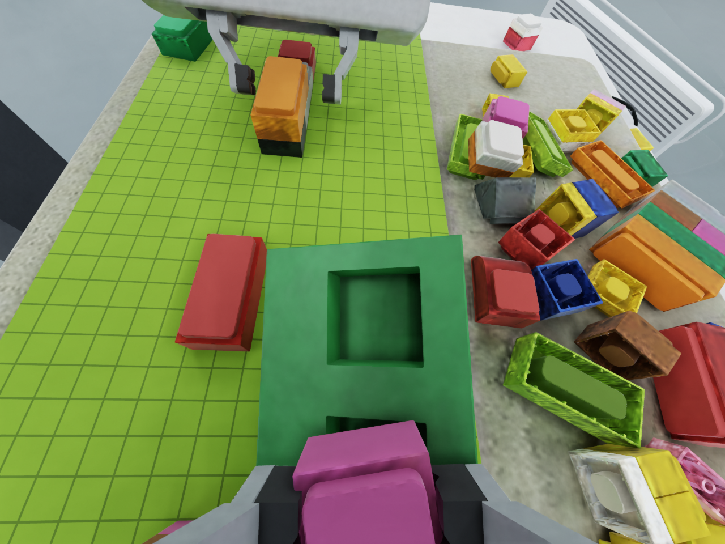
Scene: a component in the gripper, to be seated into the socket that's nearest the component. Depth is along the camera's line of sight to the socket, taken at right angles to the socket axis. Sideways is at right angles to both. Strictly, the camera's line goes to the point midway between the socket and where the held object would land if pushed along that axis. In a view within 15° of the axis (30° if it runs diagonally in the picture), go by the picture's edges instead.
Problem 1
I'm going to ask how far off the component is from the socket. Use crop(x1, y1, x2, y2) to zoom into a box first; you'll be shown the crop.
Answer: crop(250, 304, 490, 544)
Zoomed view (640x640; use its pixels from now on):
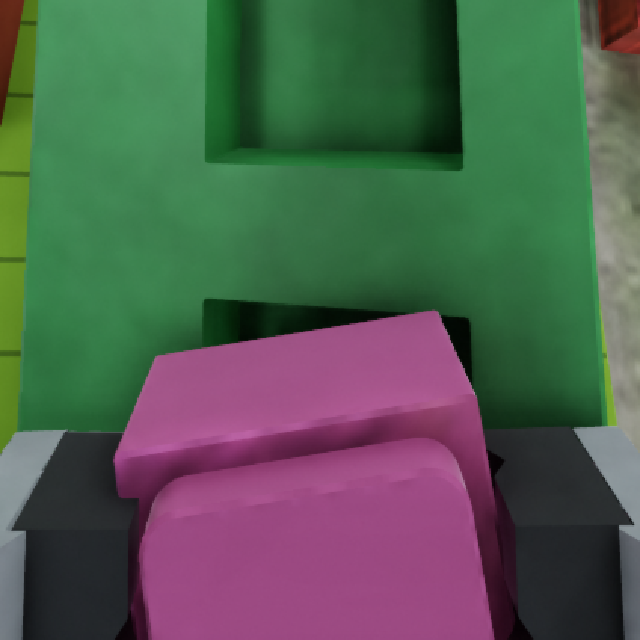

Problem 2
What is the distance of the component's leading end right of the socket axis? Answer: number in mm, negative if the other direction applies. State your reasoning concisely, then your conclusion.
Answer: Leading end at [318, 485], socket at [333, 457]
Gap along the axis ≈ 6.0 mm
Pushed straight in, it lands at [330, 456]
Its miss has a component of 3.4 px left
Scale that way ≈ 9.16 px/mm
Offset = 3.4 / 9.16 = 0.4 mm
=> -0.4

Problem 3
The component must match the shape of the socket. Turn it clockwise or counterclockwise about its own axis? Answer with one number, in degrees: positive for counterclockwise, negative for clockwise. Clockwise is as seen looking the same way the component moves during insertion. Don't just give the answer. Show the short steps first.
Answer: Across its leading end, its midline runs from [173, 509] to [463, 461]
Matched to the socket, that would run from [172, 487] to [465, 483]
So it's rolled about 8° counterclockwise
=> -8

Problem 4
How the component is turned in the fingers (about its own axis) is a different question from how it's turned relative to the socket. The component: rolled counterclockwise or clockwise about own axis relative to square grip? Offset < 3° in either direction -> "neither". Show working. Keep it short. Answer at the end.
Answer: Across its leading end, its midline runs from [173, 509] to [463, 461]
Square in the fingers, that would run from [172, 486] to [465, 484]
So it's rolled about 8° counterclockwise
=> Counterclockwise

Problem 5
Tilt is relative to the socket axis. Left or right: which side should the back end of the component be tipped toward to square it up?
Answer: Left

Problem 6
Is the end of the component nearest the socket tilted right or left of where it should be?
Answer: left

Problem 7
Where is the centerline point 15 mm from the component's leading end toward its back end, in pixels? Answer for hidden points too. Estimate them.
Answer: [322, 590]

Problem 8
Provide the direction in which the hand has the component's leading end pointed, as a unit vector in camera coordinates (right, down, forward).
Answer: [0.00, 0.12, 0.99]

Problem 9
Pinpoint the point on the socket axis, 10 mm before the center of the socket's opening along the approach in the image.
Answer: [313, 508]

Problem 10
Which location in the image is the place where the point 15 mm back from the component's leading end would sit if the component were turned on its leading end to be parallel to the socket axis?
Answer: [282, 579]
